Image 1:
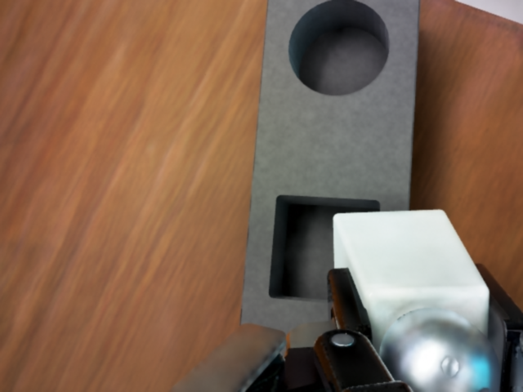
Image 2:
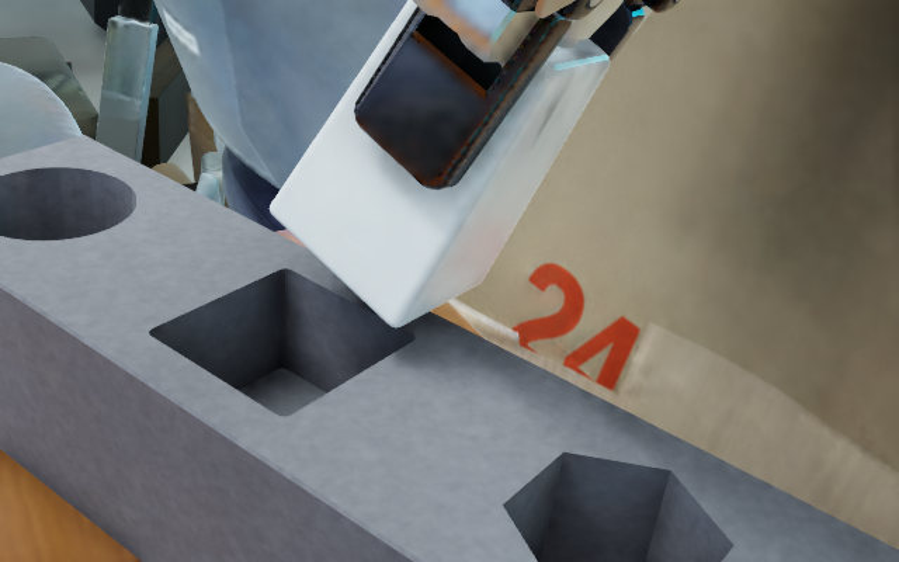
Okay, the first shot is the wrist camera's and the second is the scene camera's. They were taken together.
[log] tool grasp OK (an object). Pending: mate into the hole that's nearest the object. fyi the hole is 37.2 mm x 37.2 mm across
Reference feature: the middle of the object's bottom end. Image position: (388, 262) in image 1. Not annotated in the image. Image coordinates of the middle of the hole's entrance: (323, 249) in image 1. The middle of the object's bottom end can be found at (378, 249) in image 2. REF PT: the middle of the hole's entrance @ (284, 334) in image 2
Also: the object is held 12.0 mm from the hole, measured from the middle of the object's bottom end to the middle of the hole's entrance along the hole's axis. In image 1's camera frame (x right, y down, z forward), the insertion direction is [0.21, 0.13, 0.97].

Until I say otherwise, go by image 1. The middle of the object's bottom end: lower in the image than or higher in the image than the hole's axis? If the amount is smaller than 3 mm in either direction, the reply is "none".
lower

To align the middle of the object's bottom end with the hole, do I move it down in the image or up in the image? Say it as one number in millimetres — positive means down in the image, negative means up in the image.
-5.1

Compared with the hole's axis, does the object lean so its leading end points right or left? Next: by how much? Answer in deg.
left, 9 degrees

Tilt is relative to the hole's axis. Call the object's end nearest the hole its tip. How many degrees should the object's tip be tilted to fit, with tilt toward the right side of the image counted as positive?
9°

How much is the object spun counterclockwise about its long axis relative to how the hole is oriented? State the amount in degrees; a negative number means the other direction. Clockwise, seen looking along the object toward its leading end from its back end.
5

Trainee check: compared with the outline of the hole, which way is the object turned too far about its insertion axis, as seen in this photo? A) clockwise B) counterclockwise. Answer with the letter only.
B

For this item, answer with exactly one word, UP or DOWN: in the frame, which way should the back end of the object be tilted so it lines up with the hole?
UP

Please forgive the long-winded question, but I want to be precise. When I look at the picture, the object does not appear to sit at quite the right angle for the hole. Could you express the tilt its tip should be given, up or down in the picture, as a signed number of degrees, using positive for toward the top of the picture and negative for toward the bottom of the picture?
-22°
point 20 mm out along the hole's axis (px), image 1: (317, 246)
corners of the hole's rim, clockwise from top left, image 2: (144, 331), (285, 267), (419, 337), (284, 419)
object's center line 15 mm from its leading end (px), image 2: (413, 193)
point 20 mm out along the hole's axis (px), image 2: (288, 244)
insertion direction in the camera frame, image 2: [-0.11, 0.86, 0.50]
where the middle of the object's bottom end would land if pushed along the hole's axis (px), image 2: (373, 300)
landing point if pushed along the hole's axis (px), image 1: (388, 263)
